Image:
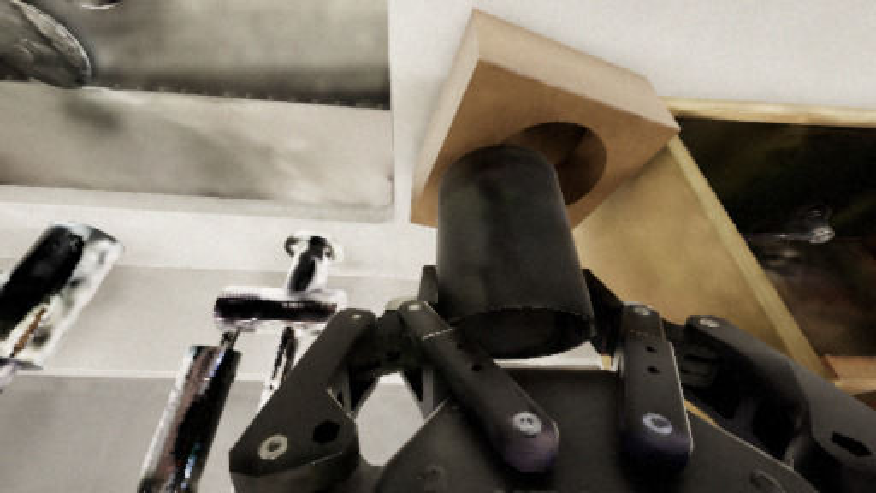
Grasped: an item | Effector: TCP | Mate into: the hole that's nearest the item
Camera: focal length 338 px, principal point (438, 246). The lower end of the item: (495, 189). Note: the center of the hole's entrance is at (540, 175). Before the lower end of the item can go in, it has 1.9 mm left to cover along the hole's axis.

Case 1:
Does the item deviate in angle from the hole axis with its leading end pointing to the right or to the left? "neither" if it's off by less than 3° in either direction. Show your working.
Leading end at (495, 189)
50 mm back along its center line: (504, 268)
If it were straight, that would be at (506, 267)
The difference has a component of 1.4 px to the left
At about 2.19 px/mm, that's 1.4 / 2.19 = 0.6 mm
Its back end leans asin(0.6 / 50) = 1° that way, so its leading end points to the right
Answer: neither
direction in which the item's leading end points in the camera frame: [0.01, -0.83, 0.56]
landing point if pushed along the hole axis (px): (495, 186)
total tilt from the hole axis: 1°
